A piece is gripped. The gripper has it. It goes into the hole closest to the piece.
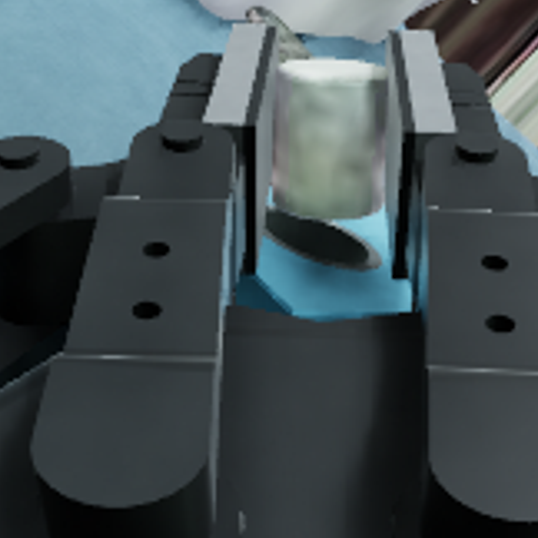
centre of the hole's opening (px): (314, 236)
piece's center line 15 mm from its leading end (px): (331, 110)
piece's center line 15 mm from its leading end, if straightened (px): (362, 116)
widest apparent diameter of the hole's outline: 117 px
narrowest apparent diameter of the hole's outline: 36 px
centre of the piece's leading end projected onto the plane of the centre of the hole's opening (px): (315, 237)
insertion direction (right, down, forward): [-0.36, 0.92, 0.15]
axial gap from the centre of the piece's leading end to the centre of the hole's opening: 5.5 mm
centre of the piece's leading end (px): (327, 205)
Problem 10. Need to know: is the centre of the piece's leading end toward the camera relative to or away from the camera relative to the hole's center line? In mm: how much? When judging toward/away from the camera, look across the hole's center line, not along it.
0.5 mm toward
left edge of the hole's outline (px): (259, 214)
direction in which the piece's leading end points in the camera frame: [-0.05, 0.99, 0.16]
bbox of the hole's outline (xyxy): [260, 209, 369, 264]
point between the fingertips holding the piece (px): (330, 104)
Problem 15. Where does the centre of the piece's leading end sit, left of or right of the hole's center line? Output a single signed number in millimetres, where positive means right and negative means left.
0.1
